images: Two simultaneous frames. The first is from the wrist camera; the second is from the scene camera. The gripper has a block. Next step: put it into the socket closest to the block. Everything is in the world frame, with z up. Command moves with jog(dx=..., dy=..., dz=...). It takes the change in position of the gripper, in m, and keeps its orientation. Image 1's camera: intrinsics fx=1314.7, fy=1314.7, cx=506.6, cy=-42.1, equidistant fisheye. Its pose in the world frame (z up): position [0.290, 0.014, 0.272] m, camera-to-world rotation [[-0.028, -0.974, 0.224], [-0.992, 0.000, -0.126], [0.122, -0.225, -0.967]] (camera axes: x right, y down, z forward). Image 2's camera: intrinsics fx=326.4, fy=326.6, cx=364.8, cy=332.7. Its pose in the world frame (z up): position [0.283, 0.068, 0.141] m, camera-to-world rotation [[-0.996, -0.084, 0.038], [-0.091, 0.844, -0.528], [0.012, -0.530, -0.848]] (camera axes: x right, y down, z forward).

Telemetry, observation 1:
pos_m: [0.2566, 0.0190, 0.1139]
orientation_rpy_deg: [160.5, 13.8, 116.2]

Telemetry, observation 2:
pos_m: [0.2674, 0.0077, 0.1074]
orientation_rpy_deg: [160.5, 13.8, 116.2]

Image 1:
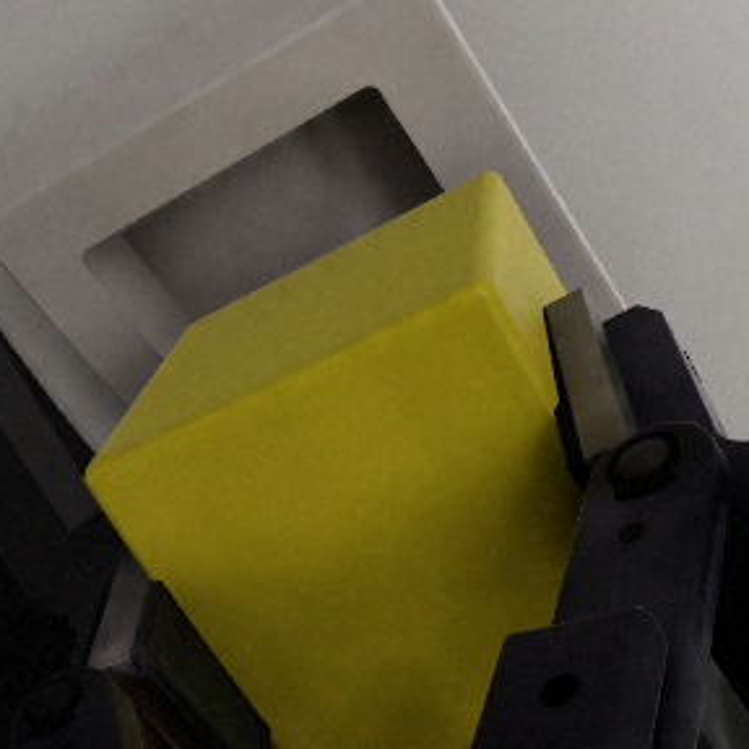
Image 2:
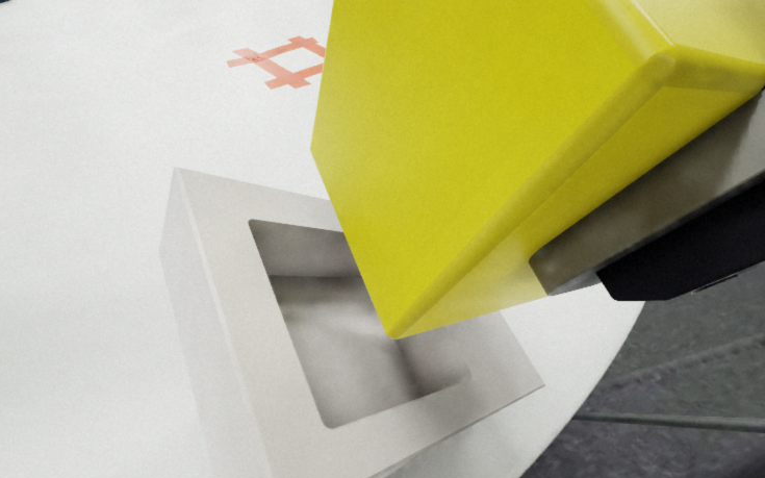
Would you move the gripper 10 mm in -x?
jog(dx=-0.0100, dy=0.0000, dz=0.0000)
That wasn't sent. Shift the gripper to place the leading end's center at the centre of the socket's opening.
jog(dx=0.0144, dy=0.0154, dz=-0.0143)
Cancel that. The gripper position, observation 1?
[0.2566, 0.0190, 0.1139]
